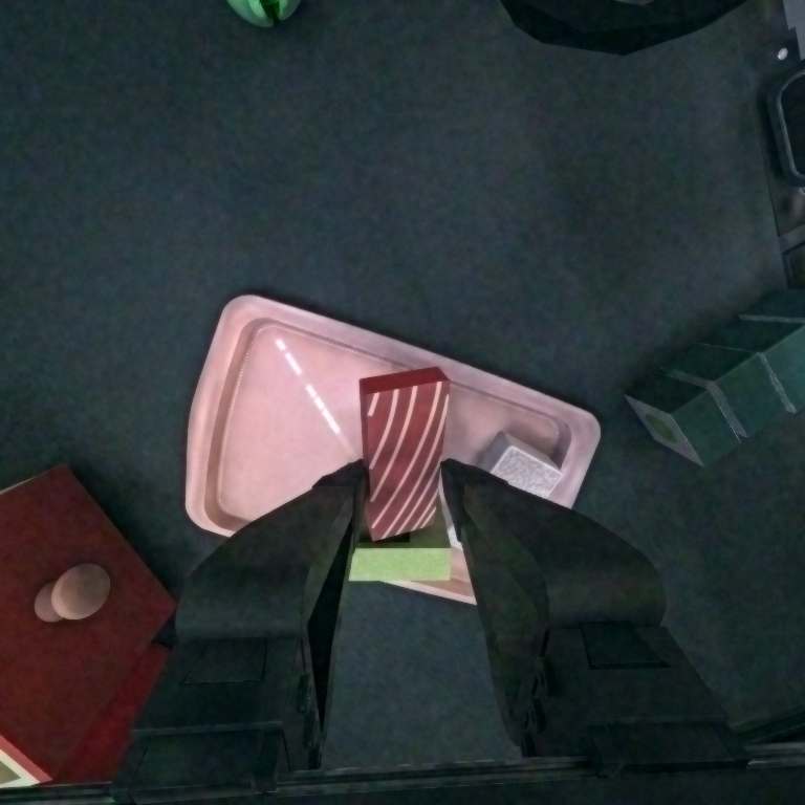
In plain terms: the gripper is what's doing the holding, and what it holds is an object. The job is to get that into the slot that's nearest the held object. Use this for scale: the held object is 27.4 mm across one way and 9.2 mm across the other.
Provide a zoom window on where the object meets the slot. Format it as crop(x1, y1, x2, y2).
crop(220, 300, 500, 580)
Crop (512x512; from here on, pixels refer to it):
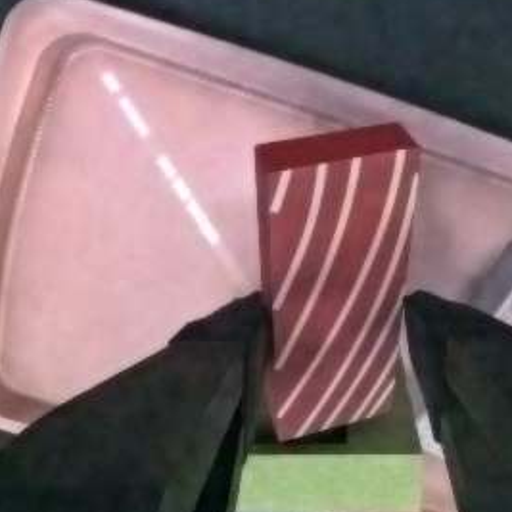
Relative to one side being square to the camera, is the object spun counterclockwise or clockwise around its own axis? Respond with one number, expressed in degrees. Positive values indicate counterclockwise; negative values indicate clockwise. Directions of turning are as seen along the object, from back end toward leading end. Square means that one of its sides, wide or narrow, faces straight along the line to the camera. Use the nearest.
21
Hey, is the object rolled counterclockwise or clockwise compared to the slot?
counterclockwise
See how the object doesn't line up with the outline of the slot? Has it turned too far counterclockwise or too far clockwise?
counterclockwise
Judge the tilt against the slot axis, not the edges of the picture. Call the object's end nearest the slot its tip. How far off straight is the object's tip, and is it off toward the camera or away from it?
17°, away from the camera
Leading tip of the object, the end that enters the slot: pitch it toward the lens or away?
Toward the lens
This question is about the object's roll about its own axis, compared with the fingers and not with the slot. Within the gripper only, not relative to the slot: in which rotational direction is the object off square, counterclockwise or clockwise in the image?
Counterclockwise
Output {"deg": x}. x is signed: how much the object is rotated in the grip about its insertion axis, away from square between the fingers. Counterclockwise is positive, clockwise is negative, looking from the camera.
{"deg": 17}
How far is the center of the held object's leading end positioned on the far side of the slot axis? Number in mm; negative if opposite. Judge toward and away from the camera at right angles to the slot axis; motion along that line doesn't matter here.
1.7
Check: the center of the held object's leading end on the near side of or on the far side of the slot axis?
far side
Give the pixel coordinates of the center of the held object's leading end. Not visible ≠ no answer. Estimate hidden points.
(329, 411)
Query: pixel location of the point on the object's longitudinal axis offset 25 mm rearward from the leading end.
(332, 338)
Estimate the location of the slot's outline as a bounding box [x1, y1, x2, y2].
[220, 413, 348, 444]
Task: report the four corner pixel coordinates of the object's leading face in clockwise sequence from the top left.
(268, 410), (376, 381), (391, 411), (278, 444)
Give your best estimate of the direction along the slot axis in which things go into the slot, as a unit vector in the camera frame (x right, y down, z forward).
[-0.01, 0.95, 0.30]
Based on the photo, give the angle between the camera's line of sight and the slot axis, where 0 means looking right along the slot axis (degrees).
52
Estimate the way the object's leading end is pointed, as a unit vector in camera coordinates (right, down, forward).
[-0.02, 0.82, 0.57]
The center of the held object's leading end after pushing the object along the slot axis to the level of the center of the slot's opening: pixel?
(329, 423)
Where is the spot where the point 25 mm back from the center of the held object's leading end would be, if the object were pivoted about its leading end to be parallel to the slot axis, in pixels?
(330, 315)
